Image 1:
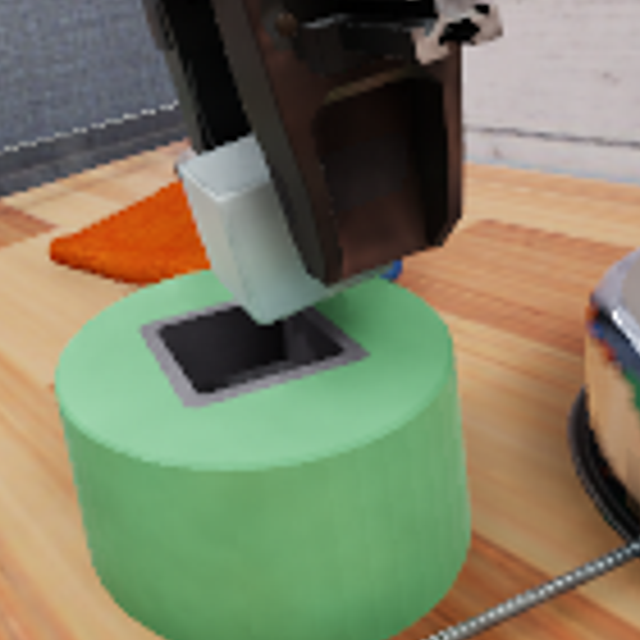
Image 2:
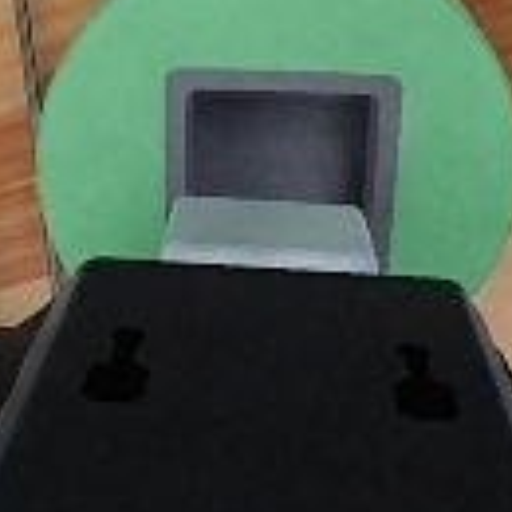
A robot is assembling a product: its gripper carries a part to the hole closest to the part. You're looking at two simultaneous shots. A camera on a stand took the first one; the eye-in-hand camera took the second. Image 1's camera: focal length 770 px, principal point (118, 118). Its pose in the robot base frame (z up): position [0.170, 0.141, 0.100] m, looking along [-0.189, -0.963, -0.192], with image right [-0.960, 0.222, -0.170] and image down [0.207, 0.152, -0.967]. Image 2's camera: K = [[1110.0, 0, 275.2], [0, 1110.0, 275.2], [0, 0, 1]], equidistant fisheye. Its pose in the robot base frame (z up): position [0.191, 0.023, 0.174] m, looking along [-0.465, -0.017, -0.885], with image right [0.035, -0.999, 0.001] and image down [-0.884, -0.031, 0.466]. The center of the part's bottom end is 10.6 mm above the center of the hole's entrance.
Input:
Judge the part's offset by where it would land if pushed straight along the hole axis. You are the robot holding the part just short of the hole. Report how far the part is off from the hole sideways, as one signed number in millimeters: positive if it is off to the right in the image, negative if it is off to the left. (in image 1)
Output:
+11 mm
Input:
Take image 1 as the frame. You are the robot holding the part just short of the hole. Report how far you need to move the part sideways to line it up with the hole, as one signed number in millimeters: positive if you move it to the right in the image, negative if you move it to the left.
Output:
-11 mm
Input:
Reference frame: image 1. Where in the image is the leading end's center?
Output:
(298, 273)
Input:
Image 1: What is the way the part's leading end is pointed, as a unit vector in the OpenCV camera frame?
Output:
[0.33, 0.92, 0.23]
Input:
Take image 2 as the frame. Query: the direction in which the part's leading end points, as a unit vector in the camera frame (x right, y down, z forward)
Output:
[0.00, -0.31, 0.95]
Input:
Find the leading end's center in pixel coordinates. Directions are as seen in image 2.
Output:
(263, 287)
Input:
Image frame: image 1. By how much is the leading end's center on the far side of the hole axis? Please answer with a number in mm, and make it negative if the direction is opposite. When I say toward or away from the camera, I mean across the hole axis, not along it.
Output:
+2
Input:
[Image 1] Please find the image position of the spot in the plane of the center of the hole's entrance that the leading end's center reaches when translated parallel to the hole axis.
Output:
(306, 328)
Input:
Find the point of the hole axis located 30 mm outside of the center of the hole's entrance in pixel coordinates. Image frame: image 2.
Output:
(281, 283)
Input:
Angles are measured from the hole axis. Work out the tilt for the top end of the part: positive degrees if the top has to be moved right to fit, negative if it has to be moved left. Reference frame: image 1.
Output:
+9°
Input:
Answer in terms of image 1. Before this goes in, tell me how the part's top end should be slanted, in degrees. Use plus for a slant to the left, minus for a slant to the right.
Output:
-9°
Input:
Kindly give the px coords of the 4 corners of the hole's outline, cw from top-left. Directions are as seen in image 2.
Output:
(185, 88), (381, 95), (368, 268), (184, 262)
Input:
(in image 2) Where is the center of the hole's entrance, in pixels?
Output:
(279, 181)
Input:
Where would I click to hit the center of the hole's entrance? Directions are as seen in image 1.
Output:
(244, 339)
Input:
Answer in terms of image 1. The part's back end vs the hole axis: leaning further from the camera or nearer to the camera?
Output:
Nearer
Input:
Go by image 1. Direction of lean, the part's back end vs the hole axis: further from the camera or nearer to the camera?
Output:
Nearer
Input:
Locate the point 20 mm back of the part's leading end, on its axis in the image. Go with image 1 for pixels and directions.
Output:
(265, 170)
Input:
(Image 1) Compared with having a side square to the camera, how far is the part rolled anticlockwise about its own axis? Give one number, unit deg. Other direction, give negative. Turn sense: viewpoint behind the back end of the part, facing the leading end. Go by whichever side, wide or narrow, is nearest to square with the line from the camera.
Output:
+17
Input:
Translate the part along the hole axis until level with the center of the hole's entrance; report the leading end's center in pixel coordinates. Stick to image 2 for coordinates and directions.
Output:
(263, 252)
